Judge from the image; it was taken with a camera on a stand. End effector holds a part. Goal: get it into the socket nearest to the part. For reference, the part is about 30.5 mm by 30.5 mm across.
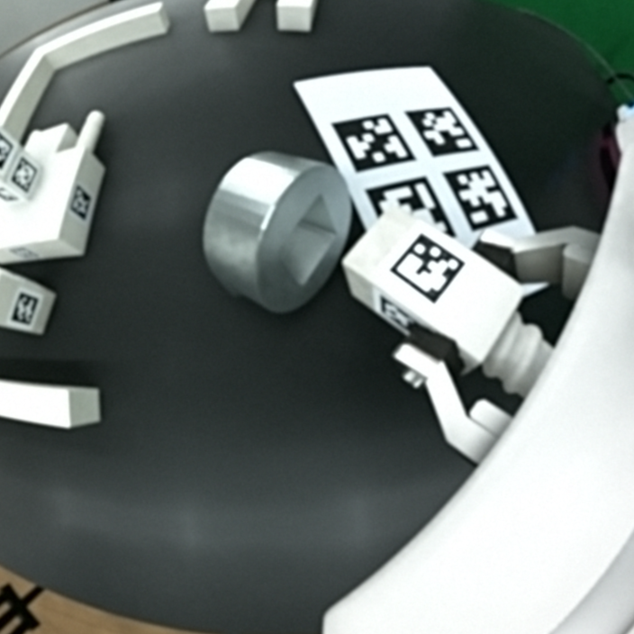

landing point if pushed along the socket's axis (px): (310, 226)
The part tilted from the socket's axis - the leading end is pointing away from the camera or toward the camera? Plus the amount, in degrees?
0°
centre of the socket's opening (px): (310, 242)
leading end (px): (371, 251)
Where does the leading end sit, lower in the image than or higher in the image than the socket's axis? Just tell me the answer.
higher
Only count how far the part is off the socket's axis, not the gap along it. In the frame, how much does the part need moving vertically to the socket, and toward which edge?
6.3 mm, toward the bottom edge
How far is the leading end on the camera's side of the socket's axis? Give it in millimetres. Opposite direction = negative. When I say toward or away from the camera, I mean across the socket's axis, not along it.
5.6
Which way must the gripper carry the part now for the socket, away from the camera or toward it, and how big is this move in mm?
Away from the camera, 5.6 mm.
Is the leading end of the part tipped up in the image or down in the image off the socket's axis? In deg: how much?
up, 9°
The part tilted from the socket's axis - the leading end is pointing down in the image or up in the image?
up
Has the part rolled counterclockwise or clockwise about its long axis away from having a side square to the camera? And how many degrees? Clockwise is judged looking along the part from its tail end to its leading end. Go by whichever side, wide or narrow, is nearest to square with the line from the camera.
clockwise, 22°
